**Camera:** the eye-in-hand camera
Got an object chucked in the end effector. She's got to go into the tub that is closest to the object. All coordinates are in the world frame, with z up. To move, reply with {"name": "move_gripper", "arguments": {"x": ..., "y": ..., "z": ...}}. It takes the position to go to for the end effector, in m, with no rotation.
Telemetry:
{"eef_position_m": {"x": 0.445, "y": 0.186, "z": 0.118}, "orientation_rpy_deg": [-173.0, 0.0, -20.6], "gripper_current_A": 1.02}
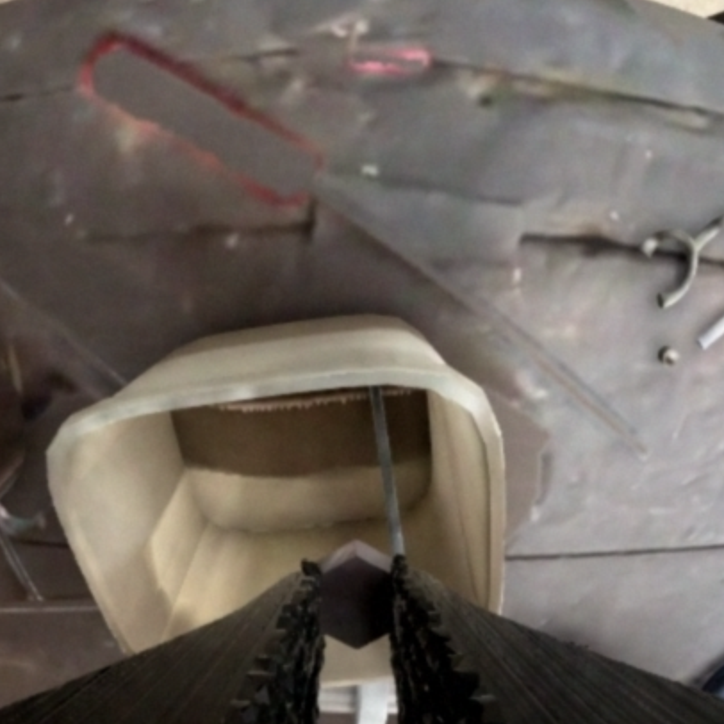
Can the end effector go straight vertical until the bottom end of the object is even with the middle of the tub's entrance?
{"name": "move_gripper", "arguments": {"x": 0.445, "y": 0.186, "z": 0.082}}
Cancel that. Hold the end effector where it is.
{"name": "move_gripper", "arguments": {"x": 0.445, "y": 0.186, "z": 0.118}}
